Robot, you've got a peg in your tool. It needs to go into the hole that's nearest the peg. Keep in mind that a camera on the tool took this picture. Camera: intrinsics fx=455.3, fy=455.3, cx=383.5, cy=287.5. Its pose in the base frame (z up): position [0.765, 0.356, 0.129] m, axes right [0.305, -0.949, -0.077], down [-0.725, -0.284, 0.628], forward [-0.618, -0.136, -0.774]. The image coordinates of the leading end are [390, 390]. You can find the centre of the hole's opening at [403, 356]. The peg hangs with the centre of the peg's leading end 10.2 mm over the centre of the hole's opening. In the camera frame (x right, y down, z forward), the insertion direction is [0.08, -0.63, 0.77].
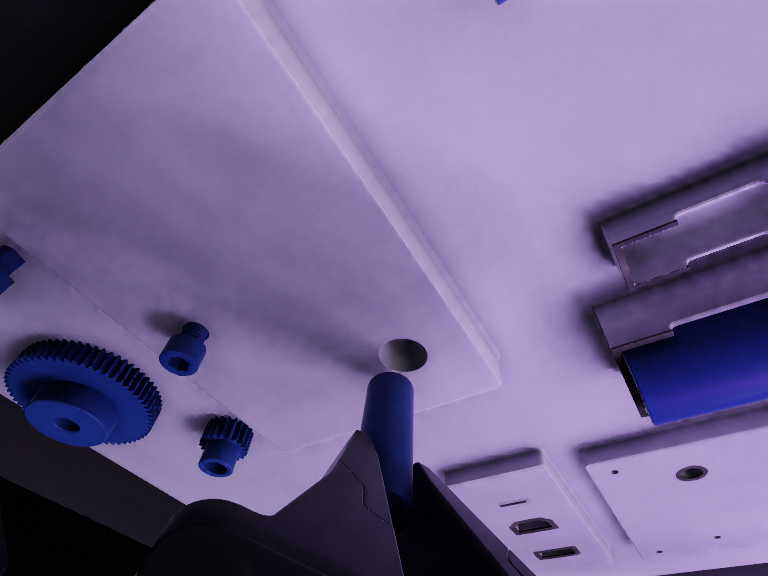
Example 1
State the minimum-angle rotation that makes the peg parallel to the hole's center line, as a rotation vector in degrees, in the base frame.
[4, -14, 0]
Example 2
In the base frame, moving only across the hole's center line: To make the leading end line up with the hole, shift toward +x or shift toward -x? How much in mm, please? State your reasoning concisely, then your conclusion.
Move to the right ≈ 3.5 mm, along [0.28, -0.96, 0.00]
Move away from the viewer ≈ -6.5 mm, along [-0.96, -0.28, 0.00]
x: 3.5 × 0.28 + -6.5 × -0.96 = 7.2 mm
Final answer: 7.2 mm +x
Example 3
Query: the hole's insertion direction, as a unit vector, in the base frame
[0.00, 0.00, -1.00]
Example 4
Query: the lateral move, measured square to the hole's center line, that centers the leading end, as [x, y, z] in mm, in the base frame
[7.2, -1.5, 0.0]
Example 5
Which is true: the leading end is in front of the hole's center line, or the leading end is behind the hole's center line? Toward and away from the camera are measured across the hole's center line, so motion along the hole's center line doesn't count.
behind
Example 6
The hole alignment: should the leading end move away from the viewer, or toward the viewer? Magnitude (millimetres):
6.5 mm toward
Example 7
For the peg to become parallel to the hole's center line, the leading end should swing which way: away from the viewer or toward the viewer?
toward
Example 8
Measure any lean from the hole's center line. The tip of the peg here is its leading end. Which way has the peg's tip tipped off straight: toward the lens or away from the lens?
Away from the lens, by 15°.
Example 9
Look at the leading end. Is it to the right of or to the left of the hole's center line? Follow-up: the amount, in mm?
3.5 mm left
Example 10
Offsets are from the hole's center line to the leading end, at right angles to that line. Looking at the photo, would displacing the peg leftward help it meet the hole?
No
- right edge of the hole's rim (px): [427, 357]
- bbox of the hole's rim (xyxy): [379, 339, 427, 372]
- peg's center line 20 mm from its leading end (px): [386, 431]
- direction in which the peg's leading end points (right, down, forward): [0.07, -0.41, 0.91]
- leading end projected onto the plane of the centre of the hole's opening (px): [392, 367]
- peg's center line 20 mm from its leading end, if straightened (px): [386, 442]
